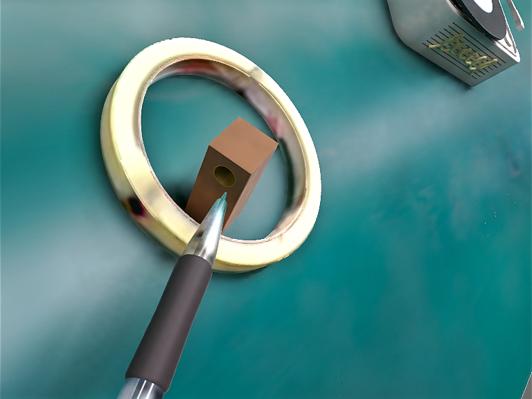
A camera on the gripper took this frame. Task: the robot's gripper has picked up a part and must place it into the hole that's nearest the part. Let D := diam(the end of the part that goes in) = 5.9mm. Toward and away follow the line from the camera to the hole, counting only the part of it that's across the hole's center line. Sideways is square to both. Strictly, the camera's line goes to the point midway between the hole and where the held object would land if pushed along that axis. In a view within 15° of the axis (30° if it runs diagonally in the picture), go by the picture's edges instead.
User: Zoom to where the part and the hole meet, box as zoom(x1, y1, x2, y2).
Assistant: zoom(150, 120, 300, 270)
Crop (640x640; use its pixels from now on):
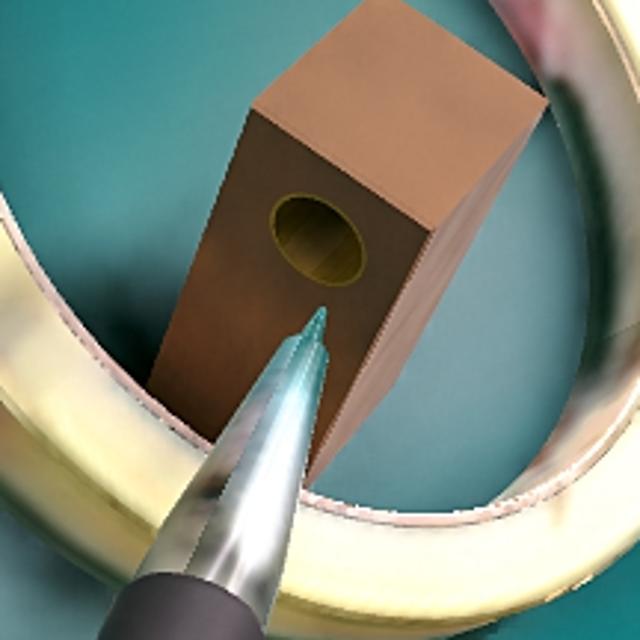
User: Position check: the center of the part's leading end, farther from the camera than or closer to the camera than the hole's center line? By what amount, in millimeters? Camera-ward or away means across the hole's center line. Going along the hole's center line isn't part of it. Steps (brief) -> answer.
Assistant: Leading end at (322, 310), hole at (317, 240)
Gap along the axis ≈ 7.4 mm
Pushed straight in, it lands at (376, 251)
Its miss has a component of 32.1 px closer to the camera
Scale that way ≈ 9.23 px/mm
Offset = 32.1 / 9.23 = 3.5 mm
So: 3.5 mm closer
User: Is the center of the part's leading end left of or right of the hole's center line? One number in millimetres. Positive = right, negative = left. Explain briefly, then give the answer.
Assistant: Leading end at (322, 310), hole at (317, 240)
Gap along the axis ≈ 7.4 mm
Pushed straight in, it lands at (376, 251)
Its miss has a component of 50.4 px right
Scale that way ≈ 13.98 px/mm
Offset = 50.4 / 13.98 = 3.6 mm
So: 3.6
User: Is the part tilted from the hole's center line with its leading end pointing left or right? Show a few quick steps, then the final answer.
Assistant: Leading end at (322, 310)
20 mm back along its center line: (227, 536)
If it were straight, that would be at (152, 495)
The difference has a component of 82.8 px right
At about 16.3 px/mm, that's 82.8 / 16.3 = 5.1 mm
Its back end leans asin(5.1 / 20) = 15° that way, so its leading end points left
So: left
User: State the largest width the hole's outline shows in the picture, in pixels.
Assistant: 103
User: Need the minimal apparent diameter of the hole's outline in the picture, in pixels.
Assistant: 67
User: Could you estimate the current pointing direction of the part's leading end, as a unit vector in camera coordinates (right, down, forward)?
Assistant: [0.23, -0.71, 0.67]
